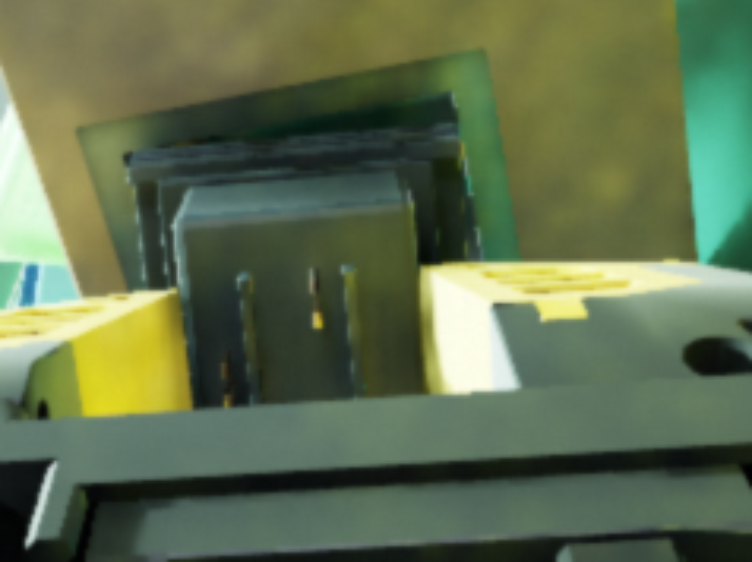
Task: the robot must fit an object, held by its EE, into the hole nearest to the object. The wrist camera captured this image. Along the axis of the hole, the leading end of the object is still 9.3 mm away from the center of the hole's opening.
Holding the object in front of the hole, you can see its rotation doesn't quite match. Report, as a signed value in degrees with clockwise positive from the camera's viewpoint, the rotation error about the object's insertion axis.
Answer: +7 degrees
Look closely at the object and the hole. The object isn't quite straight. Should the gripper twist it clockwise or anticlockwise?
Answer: anticlockwise
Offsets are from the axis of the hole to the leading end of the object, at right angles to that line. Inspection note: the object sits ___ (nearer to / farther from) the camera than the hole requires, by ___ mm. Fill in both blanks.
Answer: Nearer to, 1 mm
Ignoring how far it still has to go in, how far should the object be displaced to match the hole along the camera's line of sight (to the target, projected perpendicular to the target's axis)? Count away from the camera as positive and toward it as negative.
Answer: +1 mm
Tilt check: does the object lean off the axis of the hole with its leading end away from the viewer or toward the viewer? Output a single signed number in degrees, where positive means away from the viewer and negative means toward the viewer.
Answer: 20
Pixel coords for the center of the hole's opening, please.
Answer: (319, 264)
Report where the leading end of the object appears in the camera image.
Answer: (307, 298)
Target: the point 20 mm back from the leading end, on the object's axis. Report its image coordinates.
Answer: (306, 345)
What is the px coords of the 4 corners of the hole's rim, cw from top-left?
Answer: (121, 153), (453, 90), (502, 366), (203, 416)
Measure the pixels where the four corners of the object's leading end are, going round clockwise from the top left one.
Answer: (133, 149), (455, 122), (478, 443), (168, 464)
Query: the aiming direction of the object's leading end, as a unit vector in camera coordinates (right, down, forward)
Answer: [0.06, -0.19, 0.98]
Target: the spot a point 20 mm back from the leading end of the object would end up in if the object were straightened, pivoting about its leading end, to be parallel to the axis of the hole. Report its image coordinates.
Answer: (311, 394)
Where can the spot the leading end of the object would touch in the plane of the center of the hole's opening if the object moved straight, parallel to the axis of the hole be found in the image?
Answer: (306, 259)
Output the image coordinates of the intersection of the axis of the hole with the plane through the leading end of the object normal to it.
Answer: (321, 303)
